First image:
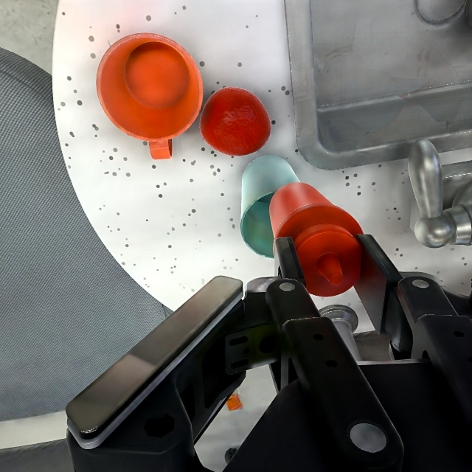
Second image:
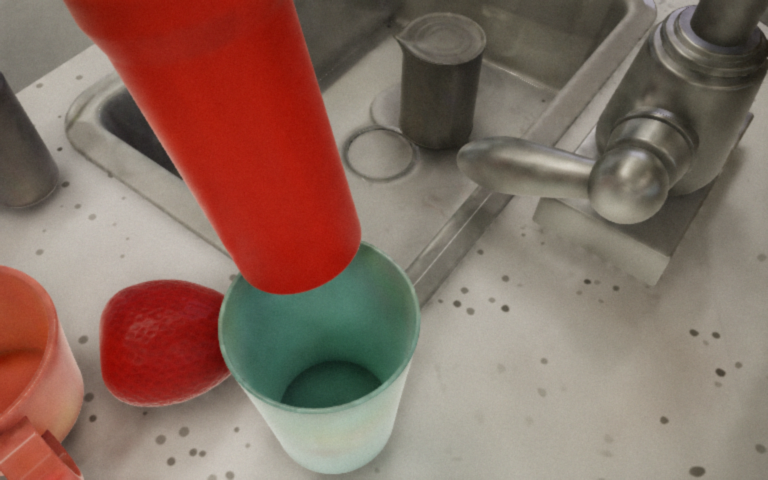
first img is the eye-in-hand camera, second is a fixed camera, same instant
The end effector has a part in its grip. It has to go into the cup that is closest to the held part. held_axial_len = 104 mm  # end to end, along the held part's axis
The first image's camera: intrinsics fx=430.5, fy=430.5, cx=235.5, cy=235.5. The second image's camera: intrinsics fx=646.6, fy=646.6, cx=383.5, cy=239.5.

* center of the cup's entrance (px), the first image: [280, 226]
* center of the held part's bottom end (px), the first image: [296, 208]
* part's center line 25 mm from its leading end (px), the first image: [302, 219]
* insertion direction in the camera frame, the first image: [-0.05, -0.53, 0.85]
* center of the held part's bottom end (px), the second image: [301, 247]
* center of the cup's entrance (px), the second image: [319, 315]
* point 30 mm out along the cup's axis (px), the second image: [308, 243]
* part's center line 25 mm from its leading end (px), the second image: [267, 171]
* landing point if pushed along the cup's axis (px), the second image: [303, 260]
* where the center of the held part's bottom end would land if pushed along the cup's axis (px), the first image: [294, 204]
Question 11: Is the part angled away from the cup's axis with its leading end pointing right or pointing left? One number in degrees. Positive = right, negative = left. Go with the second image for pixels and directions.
11
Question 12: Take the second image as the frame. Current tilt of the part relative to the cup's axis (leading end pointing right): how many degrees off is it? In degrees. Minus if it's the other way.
11
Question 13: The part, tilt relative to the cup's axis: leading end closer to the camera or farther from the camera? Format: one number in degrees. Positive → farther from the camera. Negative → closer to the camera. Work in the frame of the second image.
-11
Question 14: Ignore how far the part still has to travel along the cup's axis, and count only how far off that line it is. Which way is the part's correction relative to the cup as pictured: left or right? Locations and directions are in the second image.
Right
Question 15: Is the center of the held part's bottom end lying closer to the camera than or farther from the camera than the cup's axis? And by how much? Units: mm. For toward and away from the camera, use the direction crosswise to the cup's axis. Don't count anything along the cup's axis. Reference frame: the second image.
16.4 mm farther
